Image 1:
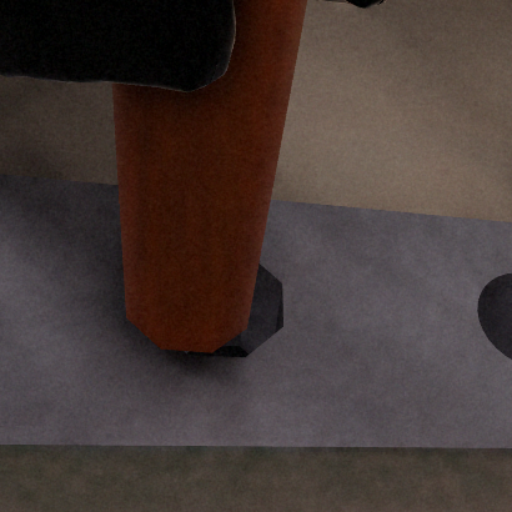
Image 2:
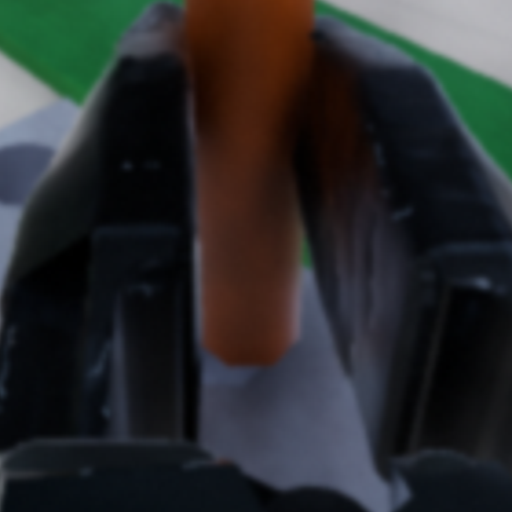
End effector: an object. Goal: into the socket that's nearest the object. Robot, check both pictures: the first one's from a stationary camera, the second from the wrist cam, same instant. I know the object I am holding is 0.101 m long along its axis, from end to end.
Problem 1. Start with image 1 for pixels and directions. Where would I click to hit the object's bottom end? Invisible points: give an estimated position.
(189, 306)

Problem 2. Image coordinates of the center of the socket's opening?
(218, 301)

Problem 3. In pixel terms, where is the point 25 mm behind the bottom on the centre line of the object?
(199, 148)

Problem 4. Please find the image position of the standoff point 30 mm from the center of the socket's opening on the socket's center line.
(220, 126)

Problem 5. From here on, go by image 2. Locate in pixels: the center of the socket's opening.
(211, 332)

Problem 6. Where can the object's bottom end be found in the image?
(245, 323)

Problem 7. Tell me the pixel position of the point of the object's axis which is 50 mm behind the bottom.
(247, 40)

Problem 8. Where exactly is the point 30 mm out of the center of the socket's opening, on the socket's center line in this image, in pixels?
(233, 176)

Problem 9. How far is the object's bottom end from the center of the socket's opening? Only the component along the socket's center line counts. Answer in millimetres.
2.8 mm

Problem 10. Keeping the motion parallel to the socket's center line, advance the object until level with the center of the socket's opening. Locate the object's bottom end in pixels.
(243, 336)

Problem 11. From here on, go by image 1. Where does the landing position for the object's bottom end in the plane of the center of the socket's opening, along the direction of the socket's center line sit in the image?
(189, 317)

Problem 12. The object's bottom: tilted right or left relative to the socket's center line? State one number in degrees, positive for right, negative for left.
-4

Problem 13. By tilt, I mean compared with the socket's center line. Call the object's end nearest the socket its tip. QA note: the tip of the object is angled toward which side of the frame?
Left

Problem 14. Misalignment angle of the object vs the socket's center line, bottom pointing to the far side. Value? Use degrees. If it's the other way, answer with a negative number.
-5

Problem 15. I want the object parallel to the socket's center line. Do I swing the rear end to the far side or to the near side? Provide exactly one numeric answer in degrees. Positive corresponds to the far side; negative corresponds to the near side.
-5

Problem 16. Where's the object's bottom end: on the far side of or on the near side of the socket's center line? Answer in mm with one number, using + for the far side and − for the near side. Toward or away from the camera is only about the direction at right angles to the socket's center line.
-2.8

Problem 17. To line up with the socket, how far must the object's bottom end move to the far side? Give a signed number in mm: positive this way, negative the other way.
2.8

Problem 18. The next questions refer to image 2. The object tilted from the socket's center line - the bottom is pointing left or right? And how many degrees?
right, 6°

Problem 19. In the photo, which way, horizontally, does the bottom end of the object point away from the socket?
Right
